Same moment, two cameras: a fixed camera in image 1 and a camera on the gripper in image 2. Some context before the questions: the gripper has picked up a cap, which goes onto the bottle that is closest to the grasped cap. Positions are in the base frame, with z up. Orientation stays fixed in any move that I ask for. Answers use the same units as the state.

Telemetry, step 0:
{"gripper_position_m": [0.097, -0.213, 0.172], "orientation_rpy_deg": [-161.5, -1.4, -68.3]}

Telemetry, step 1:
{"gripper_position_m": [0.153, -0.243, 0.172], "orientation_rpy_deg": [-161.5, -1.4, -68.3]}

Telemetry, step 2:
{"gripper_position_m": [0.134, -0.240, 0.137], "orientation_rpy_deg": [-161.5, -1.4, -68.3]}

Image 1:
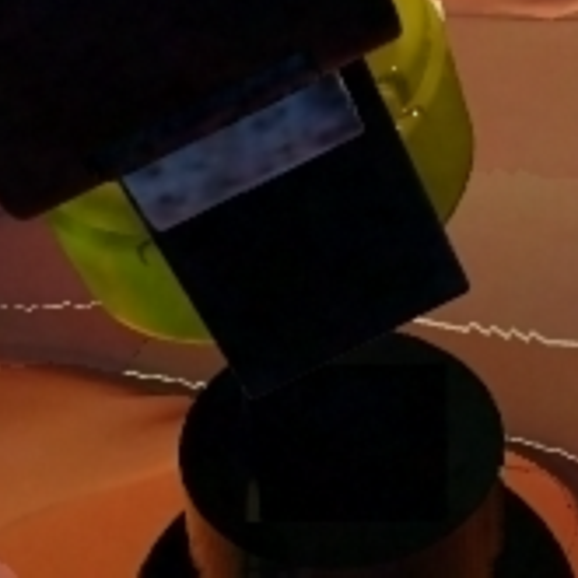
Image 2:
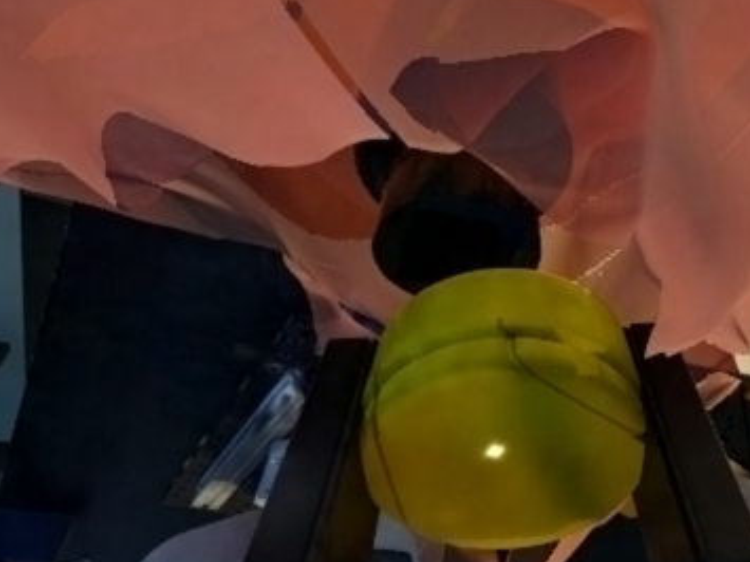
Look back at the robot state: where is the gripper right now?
[0.134, -0.240, 0.137]

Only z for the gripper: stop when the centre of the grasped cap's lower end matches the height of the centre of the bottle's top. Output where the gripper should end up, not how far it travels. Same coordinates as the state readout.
[0.134, -0.240, 0.110]

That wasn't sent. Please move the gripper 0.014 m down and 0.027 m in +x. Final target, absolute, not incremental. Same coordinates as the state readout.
[0.161, -0.240, 0.123]
